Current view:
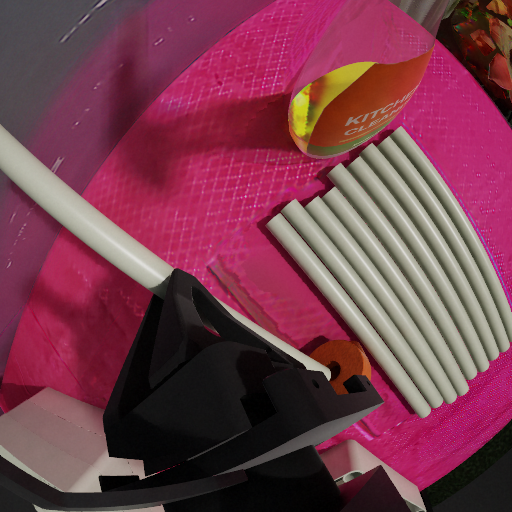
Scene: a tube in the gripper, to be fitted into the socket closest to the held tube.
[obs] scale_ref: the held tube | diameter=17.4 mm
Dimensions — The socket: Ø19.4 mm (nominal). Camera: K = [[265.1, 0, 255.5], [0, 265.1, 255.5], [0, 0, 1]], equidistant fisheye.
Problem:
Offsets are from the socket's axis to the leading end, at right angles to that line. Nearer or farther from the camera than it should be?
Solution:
nearer
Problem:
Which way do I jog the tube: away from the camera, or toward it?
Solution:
away
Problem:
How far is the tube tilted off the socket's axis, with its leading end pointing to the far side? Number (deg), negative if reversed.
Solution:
-3
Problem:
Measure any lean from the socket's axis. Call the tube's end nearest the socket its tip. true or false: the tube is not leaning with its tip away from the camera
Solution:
true
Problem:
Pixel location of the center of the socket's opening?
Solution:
x=330, y=371
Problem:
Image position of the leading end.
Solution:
x=322, y=376
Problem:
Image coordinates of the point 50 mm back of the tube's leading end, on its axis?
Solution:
x=282, y=355
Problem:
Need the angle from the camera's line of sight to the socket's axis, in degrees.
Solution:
35°
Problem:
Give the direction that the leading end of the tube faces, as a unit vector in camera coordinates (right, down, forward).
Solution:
[0.70, 0.58, 0.41]
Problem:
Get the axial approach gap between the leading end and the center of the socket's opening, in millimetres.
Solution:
9.3 mm
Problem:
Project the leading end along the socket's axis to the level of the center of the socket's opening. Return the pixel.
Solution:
x=327, y=380
